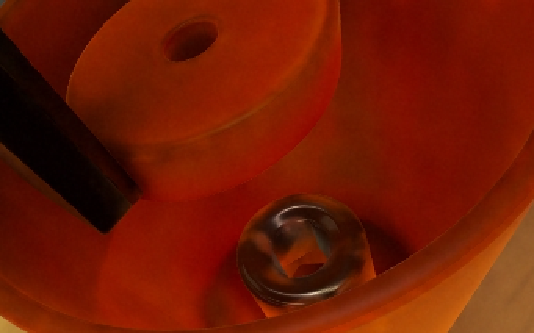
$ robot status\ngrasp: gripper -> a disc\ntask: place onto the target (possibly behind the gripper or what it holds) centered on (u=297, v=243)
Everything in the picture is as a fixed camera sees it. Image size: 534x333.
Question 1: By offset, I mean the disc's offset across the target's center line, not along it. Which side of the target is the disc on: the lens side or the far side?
the far side
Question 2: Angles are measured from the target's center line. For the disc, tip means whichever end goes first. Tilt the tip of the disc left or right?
Left
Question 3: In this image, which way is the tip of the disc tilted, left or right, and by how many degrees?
Right, 2 degrees
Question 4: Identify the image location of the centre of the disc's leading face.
x=210, y=95
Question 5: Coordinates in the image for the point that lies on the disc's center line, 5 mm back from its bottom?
x=196, y=68
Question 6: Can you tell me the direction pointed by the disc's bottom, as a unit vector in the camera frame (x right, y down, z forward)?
[0.35, 0.49, 0.80]
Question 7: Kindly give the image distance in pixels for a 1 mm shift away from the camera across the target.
4.2
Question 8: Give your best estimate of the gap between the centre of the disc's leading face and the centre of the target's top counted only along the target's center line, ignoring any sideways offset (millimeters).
42.4
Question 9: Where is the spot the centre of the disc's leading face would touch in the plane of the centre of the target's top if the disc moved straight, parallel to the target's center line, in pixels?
x=276, y=242
